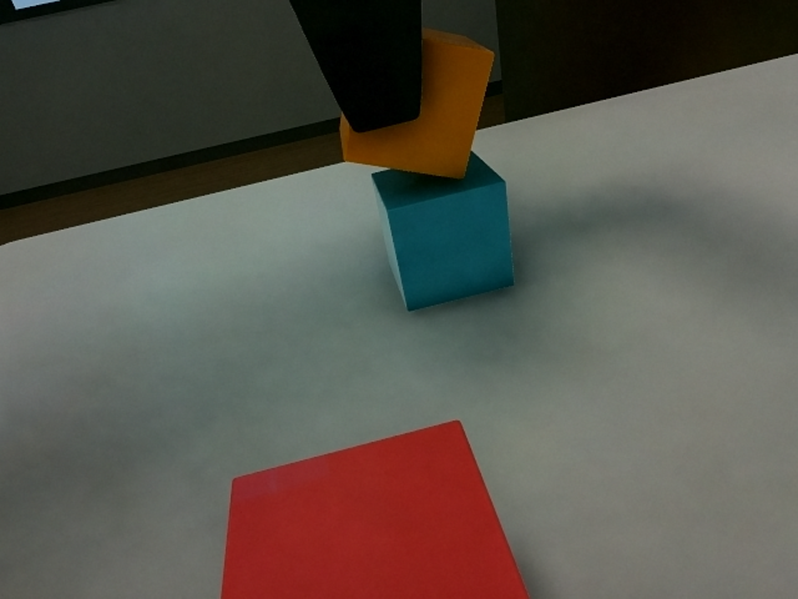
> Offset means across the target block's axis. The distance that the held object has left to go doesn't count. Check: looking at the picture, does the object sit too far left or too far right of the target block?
Too far left
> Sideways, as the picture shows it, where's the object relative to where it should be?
Too far left
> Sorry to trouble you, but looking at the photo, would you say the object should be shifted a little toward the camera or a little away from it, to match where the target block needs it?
toward
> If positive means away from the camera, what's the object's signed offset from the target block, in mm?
+5 mm
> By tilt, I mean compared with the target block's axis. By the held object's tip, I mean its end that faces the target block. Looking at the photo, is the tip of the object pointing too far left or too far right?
It's pointing too far left.
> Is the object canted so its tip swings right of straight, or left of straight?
Left
